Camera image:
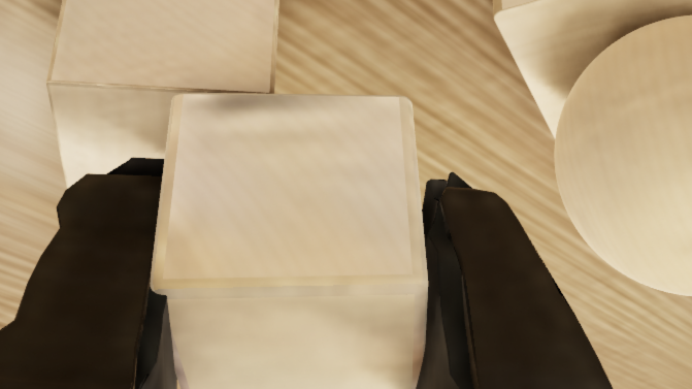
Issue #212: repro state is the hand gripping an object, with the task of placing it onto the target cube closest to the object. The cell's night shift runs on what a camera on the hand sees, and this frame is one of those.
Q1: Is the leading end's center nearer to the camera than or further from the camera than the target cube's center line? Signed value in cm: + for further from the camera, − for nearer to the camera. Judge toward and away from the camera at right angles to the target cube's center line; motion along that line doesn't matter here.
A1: -0.74
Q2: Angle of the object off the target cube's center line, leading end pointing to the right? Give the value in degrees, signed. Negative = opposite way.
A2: 1
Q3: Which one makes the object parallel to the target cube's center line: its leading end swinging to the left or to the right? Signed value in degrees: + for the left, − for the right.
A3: 1
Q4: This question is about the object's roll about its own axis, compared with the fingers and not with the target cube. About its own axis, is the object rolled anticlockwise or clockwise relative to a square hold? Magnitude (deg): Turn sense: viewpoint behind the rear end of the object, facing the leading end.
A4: Anticlockwise, 5°
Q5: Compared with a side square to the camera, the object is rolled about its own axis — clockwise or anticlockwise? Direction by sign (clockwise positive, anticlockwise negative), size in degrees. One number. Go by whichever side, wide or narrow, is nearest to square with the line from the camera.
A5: -2
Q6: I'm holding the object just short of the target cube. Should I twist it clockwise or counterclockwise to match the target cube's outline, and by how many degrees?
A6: Clockwise, 7 degrees.
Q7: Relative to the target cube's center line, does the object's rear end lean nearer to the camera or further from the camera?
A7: Nearer
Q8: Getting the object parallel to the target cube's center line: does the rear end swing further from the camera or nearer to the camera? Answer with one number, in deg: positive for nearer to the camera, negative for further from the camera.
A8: -7
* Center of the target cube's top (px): x=163, y=148
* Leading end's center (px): x=299, y=167
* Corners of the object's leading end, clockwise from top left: x=171, y=91, x=420, y=89, x=407, y=232, x=196, y=233
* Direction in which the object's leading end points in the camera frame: [-0.01, -0.75, 0.66]
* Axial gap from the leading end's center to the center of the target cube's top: 0.67 cm
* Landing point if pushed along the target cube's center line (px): x=299, y=127
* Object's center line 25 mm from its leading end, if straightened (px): x=297, y=338
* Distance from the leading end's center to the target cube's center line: 2.06 cm
